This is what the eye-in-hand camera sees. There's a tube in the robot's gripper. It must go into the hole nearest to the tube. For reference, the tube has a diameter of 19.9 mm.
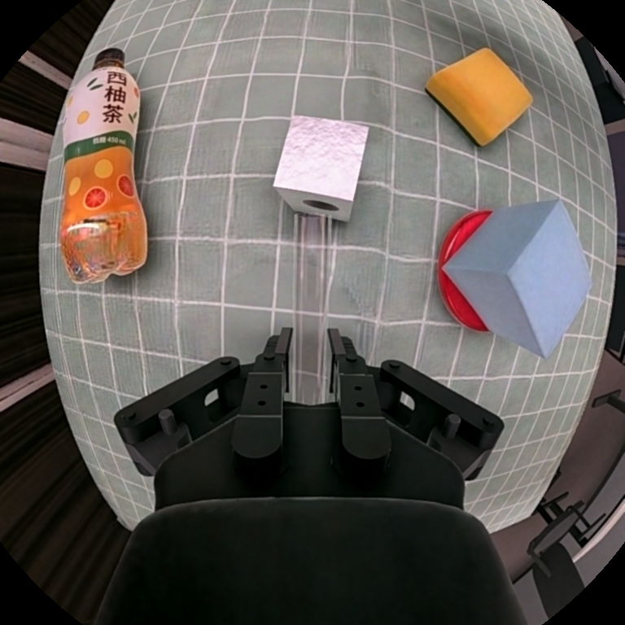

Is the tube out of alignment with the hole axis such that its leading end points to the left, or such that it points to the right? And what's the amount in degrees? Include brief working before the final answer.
Leading end at (313, 215)
50 mm back along its center line: (310, 305)
If it were straight, that would be at (293, 303)
The difference has a component of 17.5 px to the right
At about 1.79 px/mm, that's 17.5 / 1.79 = 9.8 mm
Its tail end leans asin(9.8 / 50) = 11° that way, so its leading end points to the left
=> 11° left
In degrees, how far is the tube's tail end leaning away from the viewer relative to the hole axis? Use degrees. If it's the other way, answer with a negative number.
1
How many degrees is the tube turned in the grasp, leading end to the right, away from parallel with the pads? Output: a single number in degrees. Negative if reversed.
0
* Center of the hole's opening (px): (320, 205)
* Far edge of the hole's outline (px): (319, 208)
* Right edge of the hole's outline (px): (339, 209)
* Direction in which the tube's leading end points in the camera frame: [0.03, -0.98, -0.22]
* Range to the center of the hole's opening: 15.2 cm
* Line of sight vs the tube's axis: 82°
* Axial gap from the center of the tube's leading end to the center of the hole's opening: 6.7 mm
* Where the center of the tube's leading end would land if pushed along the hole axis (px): (315, 203)
